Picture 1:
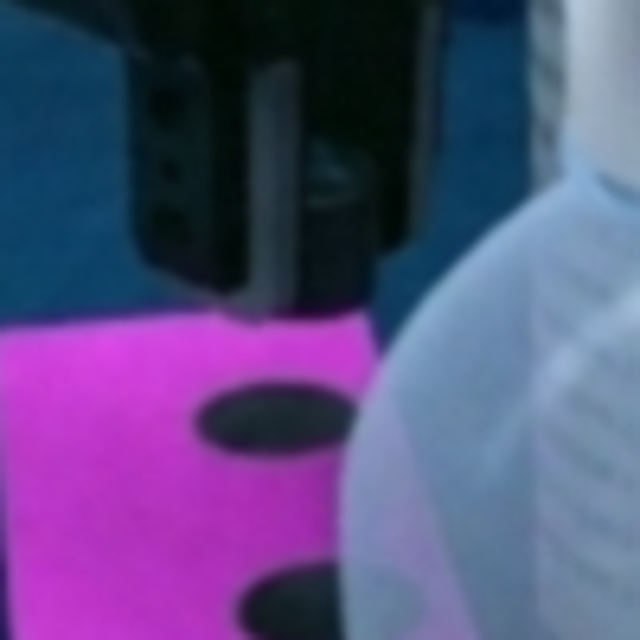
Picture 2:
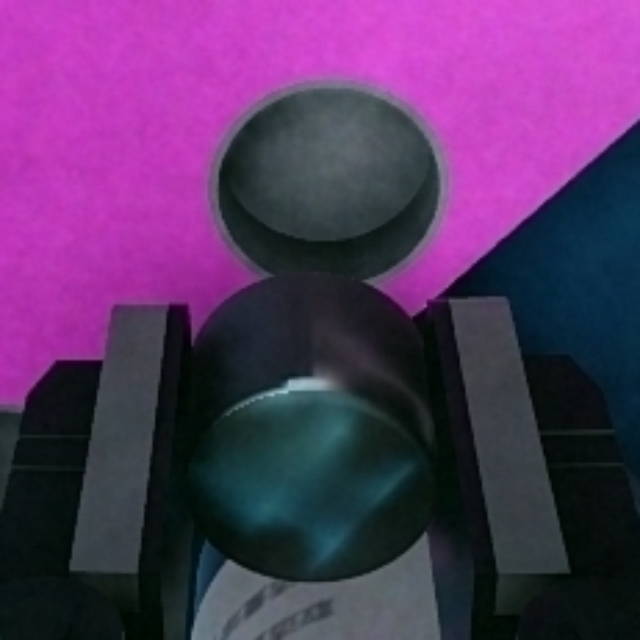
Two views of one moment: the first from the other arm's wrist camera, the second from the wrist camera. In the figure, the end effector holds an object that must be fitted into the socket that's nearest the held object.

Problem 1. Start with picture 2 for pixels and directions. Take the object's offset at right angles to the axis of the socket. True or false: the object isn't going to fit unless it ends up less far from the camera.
True

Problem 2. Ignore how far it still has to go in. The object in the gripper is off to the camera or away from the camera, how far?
Away from the camera, 7.2 mm.

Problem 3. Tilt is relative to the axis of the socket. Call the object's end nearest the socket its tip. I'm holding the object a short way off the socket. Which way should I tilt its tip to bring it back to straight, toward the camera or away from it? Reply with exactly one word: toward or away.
away

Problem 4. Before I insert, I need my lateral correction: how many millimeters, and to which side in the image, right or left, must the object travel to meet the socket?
2.7 mm, right

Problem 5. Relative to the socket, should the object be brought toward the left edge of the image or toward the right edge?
It should be brought toward the right edge.

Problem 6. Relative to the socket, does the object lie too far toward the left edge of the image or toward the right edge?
It lies too far toward the left edge.
